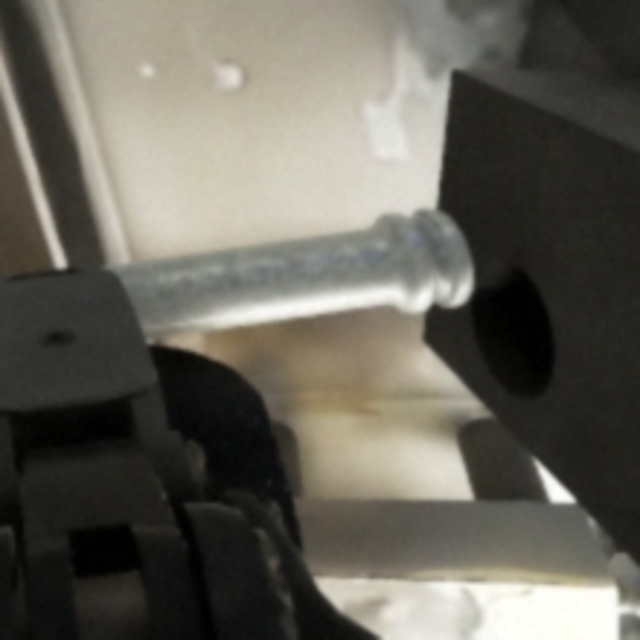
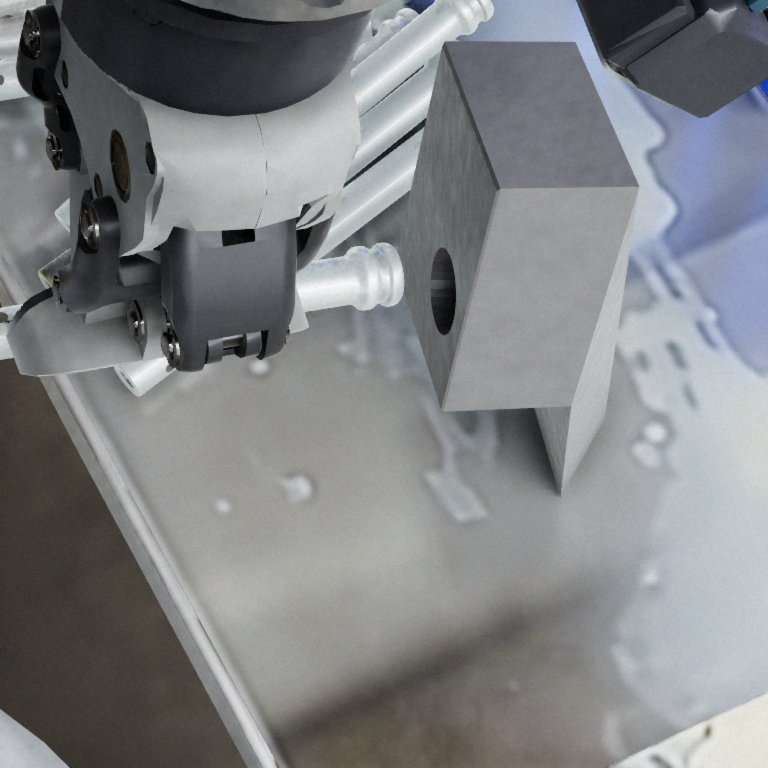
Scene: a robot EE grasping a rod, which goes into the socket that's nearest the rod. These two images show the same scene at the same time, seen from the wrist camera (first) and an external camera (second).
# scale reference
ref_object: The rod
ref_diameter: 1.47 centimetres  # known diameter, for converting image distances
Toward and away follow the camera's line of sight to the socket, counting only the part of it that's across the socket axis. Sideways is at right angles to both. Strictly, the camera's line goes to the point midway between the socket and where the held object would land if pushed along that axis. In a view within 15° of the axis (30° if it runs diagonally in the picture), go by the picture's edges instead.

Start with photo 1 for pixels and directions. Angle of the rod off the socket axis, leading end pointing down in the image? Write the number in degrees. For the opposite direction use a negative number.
-8
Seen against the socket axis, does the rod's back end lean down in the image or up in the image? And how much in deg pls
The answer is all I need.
8° down
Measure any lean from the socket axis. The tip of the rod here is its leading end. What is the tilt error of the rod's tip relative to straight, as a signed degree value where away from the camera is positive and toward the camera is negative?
-5°
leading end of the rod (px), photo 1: [449, 255]
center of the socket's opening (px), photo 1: [510, 327]
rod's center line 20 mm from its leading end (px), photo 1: [326, 273]
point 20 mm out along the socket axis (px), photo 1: [387, 327]
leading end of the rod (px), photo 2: [392, 273]
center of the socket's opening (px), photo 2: [443, 291]
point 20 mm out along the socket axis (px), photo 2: [358, 293]
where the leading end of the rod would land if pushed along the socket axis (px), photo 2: [430, 272]
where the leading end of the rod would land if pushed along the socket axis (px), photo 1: [503, 255]
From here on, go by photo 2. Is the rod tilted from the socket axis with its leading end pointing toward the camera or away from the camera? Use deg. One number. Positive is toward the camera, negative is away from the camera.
-6
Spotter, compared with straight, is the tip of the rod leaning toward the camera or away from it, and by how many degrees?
Away from the camera, 6°
